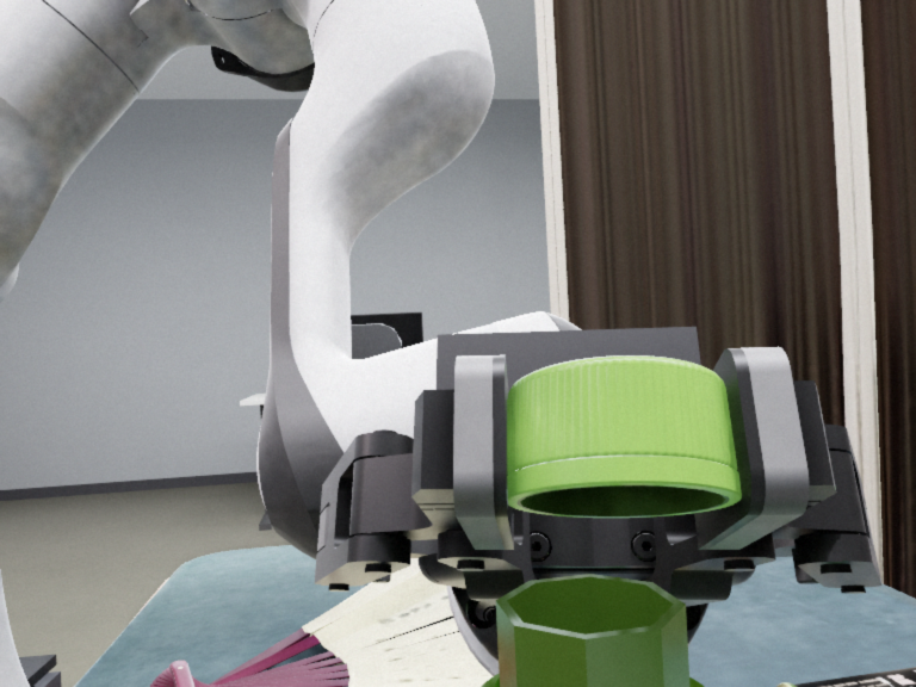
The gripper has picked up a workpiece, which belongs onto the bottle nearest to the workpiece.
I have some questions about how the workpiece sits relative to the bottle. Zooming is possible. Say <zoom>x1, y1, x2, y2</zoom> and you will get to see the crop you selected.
<zoom>370, 217, 840, 687</zoom>
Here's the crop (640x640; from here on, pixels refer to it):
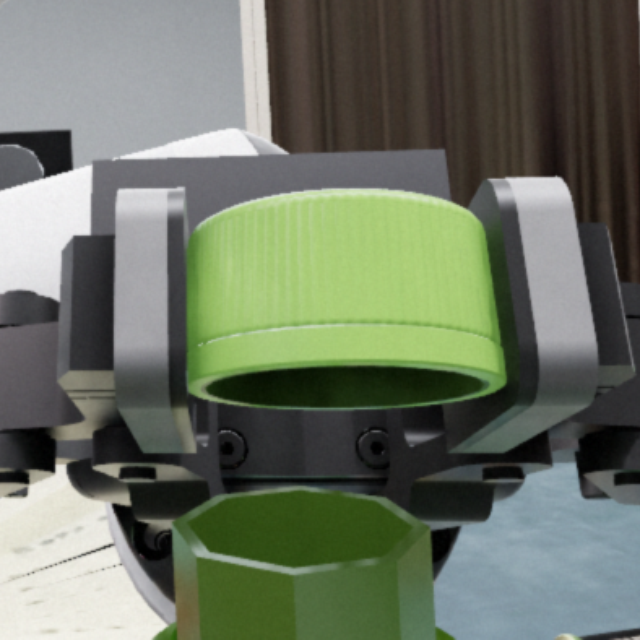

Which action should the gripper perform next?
Tilt the workpiece's back end 21 degrees to the near side, pivoting on its lower end. Move the workpiece 5 mm left. Then push it straight on.
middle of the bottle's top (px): (297, 524)
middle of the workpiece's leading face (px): (341, 389)
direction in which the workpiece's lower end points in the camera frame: [-0.01, 0.94, -0.35]

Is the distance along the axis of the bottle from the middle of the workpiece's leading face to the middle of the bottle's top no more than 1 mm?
no
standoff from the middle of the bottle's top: 13 mm
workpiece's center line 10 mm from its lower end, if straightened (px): (335, 286)
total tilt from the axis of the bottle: 21 degrees
